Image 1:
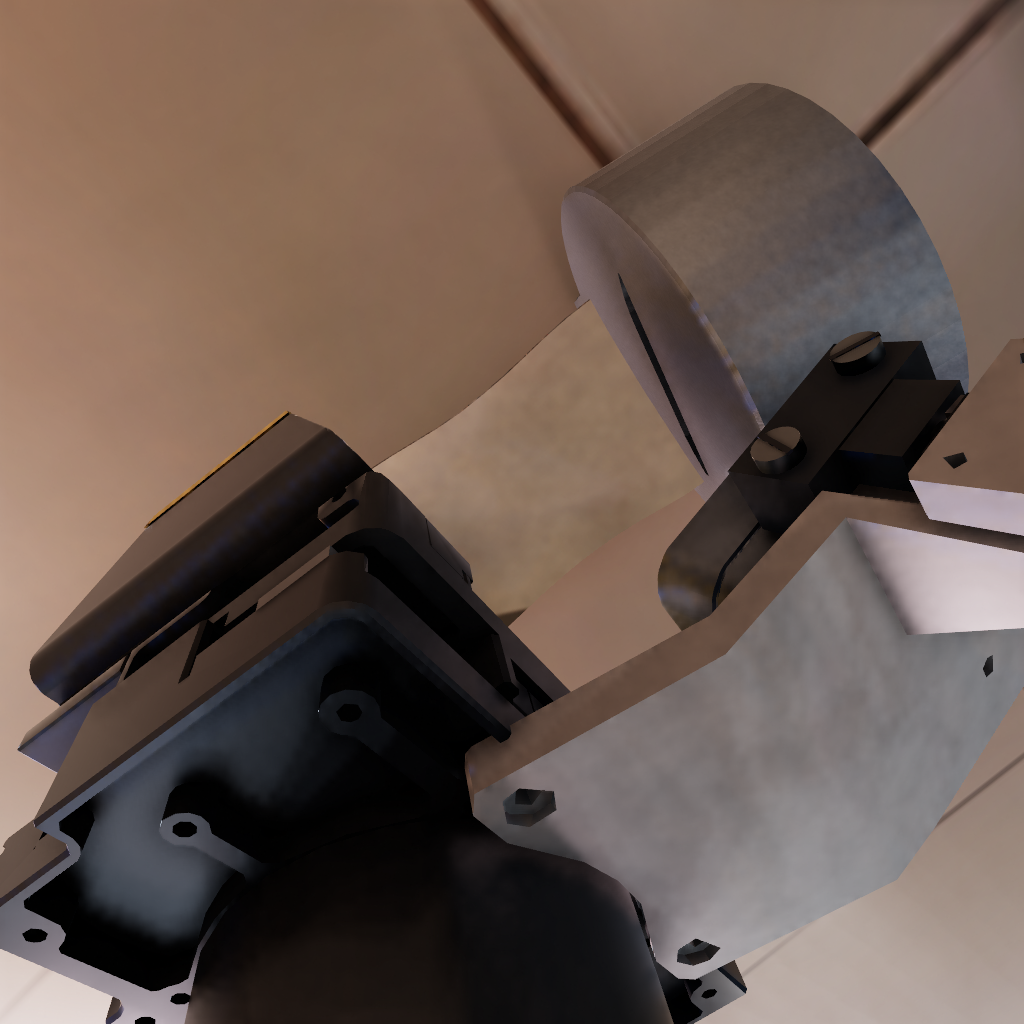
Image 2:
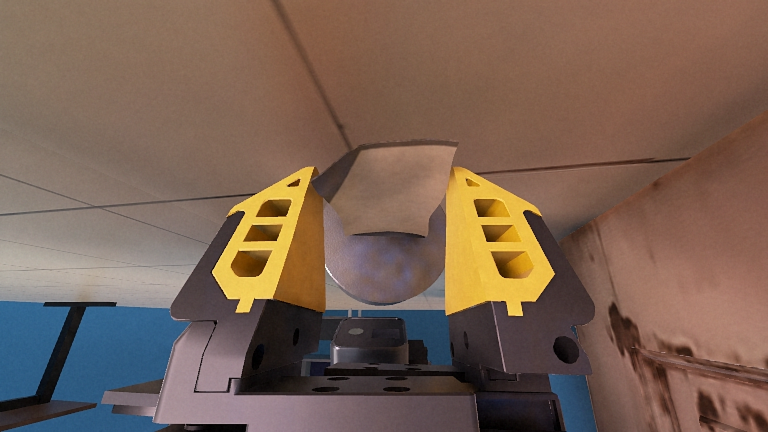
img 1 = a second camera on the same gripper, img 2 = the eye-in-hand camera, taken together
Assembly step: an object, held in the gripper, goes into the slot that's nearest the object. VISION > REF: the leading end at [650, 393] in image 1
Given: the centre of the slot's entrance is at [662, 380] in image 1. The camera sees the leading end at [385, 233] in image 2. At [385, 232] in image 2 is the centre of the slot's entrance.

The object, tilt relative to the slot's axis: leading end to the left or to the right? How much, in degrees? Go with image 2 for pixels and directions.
5° right
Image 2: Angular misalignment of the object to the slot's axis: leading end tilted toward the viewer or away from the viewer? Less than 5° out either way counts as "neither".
neither
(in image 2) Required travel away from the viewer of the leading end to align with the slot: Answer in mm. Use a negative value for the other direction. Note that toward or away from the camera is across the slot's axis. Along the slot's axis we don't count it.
2
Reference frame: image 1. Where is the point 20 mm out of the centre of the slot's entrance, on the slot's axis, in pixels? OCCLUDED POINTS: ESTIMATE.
[591, 423]
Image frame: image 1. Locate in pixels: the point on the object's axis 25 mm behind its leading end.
[565, 455]
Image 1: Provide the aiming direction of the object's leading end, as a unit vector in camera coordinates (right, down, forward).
[0.81, -0.59, -0.08]
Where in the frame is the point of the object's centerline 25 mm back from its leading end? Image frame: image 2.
[386, 221]
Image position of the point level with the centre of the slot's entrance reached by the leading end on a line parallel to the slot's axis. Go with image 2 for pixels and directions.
[385, 235]
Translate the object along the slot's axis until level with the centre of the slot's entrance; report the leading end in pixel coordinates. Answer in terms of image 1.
[667, 383]
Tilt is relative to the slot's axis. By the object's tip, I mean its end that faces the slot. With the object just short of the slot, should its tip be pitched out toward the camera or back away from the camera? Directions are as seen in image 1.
Back away from the camera
